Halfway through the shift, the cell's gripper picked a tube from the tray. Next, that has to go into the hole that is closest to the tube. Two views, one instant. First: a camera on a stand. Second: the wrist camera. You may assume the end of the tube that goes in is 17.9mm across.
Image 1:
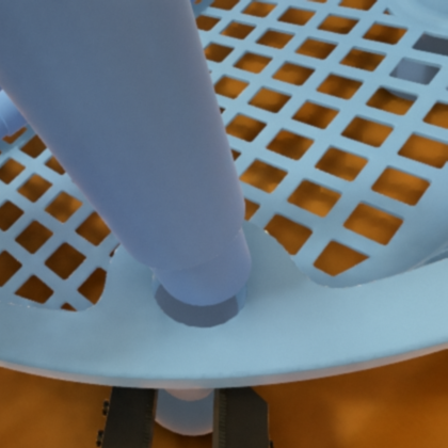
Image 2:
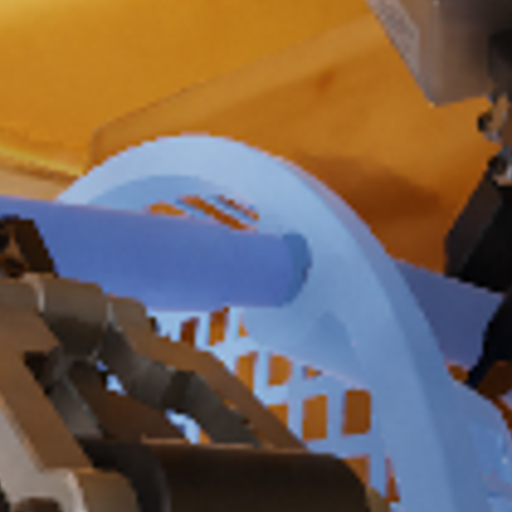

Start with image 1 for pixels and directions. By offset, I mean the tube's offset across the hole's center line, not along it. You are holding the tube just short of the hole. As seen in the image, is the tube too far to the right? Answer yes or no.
Yes

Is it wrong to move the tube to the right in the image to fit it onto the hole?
Yes

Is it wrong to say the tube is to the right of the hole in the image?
No

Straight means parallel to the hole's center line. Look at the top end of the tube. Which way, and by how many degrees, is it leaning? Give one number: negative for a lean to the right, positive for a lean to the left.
+15.5°

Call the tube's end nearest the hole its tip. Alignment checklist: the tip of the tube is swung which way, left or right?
right

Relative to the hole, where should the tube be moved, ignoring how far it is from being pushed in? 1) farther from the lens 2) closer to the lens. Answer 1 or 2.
2

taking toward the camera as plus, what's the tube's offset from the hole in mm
-2.6 mm

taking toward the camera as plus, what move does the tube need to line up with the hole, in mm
+2.6 mm
